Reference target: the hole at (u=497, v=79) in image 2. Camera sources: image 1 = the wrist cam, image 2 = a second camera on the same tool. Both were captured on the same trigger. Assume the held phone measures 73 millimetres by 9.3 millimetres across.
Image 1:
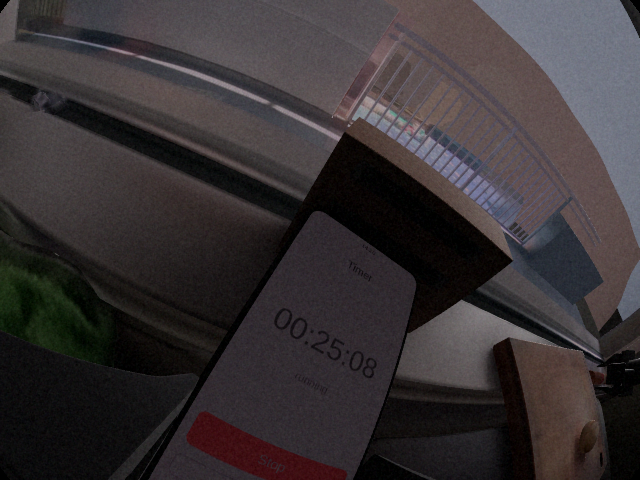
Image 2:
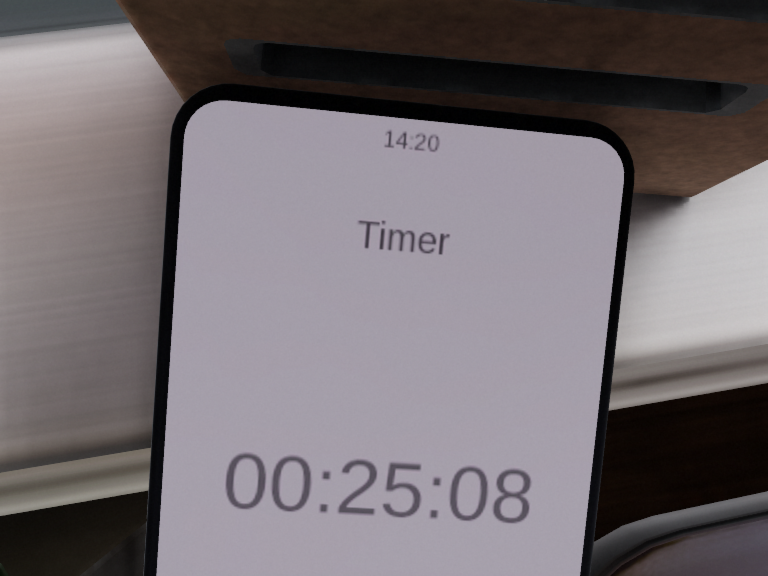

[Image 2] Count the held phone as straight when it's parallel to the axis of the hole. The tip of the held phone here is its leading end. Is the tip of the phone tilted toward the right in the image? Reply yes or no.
yes
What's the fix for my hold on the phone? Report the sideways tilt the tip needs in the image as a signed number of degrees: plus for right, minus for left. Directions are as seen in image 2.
-2°
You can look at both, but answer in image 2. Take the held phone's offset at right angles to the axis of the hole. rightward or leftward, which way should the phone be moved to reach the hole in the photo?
rightward
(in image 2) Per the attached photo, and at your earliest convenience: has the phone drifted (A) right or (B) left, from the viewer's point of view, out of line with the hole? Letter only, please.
B
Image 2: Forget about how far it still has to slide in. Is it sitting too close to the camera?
No
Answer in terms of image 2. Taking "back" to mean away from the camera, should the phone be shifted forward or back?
forward
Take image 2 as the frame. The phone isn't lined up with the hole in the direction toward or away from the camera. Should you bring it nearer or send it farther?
Nearer
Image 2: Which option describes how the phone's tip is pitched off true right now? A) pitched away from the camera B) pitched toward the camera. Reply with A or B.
B
